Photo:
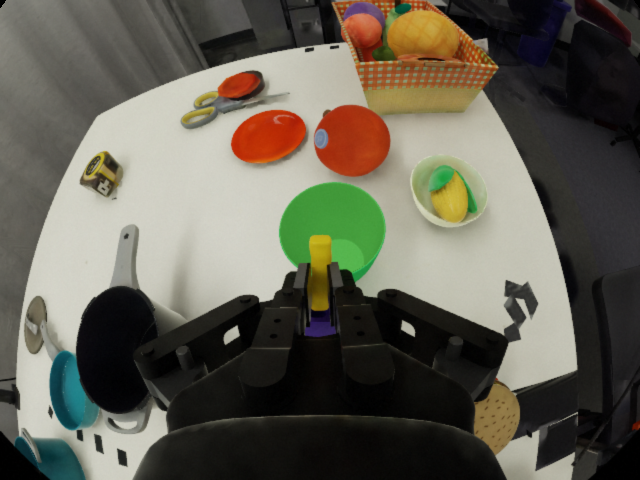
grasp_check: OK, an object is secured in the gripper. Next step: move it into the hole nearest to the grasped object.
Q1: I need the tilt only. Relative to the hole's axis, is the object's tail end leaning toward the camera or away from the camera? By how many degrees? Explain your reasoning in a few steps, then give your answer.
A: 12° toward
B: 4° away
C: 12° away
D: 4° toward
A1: If it were straight, the object would be seen about 42° from end-on
It's seen about 46° from end-on
Its tail end leans 46 - 42 = 4° away from the camera, so its leading end points toward the camera
=> B
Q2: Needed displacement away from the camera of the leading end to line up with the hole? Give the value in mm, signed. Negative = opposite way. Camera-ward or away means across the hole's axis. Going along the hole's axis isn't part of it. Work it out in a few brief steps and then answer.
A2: Leading end at (319, 306), hole at (316, 311)
Gap along the axis ≈ 2.8 mm
Pushed straight in, it lands at (319, 309)
Its miss has a component of 1.8 px away from the camera
Scale that way ≈ 1.13 px/mm
Offset = 1.8 / 1.13 = 1.6 mm
=> -1.6
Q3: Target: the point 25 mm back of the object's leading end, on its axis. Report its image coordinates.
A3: (319, 276)
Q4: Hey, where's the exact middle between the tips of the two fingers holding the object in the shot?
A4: (319, 282)
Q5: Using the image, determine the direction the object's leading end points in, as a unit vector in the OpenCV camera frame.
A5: [0.00, 0.87, 0.50]
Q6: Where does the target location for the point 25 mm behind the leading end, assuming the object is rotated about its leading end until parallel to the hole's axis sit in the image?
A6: (319, 278)
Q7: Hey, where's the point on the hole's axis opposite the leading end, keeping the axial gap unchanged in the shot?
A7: (316, 308)
